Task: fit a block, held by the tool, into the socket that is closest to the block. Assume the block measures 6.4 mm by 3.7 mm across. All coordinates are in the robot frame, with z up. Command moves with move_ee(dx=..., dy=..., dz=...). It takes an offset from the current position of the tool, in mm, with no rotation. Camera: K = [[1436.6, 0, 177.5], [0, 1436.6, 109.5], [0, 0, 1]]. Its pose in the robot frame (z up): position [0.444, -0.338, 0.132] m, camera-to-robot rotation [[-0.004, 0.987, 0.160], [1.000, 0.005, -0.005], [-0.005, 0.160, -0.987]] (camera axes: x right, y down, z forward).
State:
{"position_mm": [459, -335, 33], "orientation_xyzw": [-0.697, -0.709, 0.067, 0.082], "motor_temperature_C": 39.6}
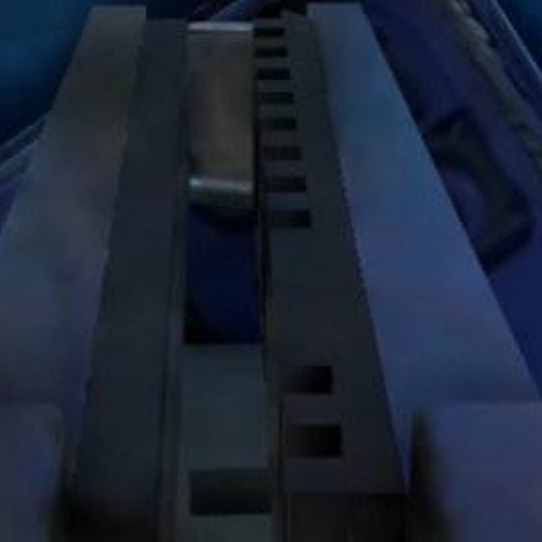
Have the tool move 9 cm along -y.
move_ee(dx=0, dy=-90, dz=0)
